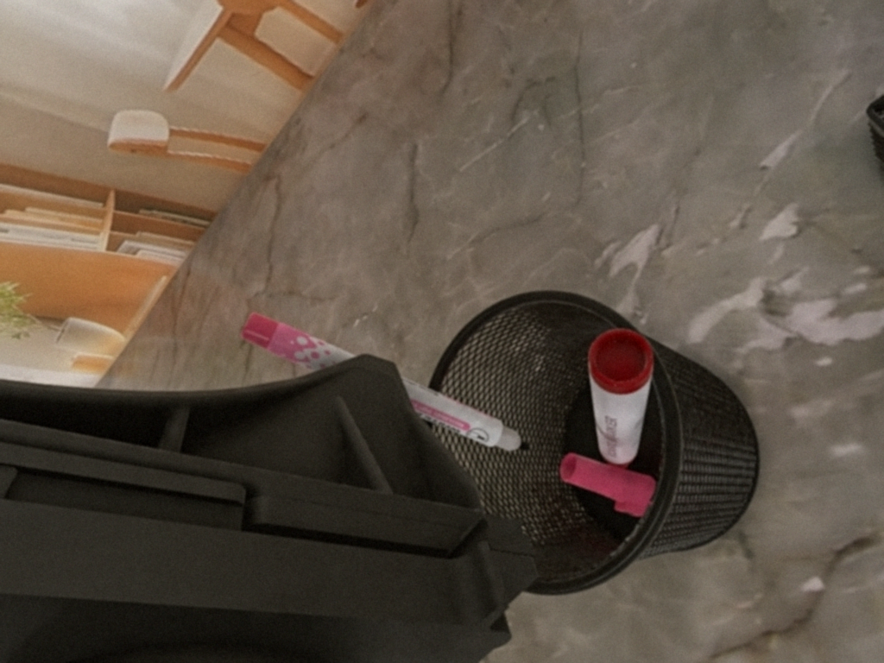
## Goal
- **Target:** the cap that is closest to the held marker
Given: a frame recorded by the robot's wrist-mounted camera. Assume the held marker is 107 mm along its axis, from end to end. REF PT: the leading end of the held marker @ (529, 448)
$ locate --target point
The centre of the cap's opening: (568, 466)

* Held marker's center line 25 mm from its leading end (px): (471, 423)
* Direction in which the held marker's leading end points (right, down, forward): [0.86, 0.42, 0.28]
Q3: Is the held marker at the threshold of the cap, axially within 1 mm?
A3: No
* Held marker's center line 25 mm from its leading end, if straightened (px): (469, 427)
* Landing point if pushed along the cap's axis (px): (569, 462)
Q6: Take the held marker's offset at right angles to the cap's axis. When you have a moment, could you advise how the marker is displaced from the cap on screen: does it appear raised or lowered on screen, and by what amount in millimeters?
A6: Raised, 1.6 mm
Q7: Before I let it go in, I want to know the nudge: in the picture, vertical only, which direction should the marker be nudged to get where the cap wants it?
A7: Down
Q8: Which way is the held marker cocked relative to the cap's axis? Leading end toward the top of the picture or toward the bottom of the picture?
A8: Down
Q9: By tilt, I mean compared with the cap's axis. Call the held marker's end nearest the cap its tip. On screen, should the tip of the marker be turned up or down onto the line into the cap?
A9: up
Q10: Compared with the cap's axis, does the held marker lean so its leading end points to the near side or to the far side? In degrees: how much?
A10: 1.4 degrees to the far side
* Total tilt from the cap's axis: 4.2 degrees
